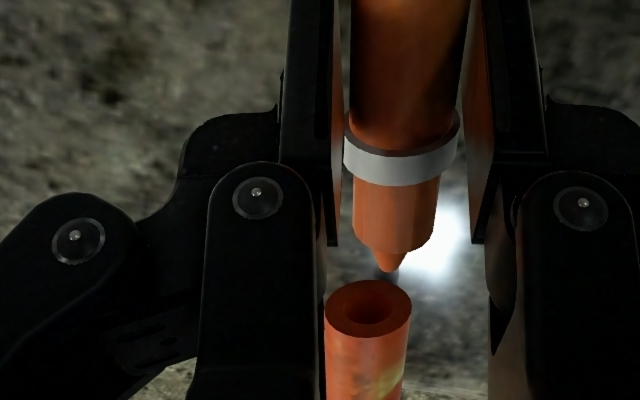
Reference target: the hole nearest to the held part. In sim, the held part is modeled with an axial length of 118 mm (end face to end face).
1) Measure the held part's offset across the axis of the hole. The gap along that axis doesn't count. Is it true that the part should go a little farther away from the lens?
Yes
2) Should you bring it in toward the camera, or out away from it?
Out away from it
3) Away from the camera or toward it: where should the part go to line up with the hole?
Away from it
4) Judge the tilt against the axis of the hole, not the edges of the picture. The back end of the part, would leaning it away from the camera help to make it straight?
Yes
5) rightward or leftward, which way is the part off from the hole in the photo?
rightward
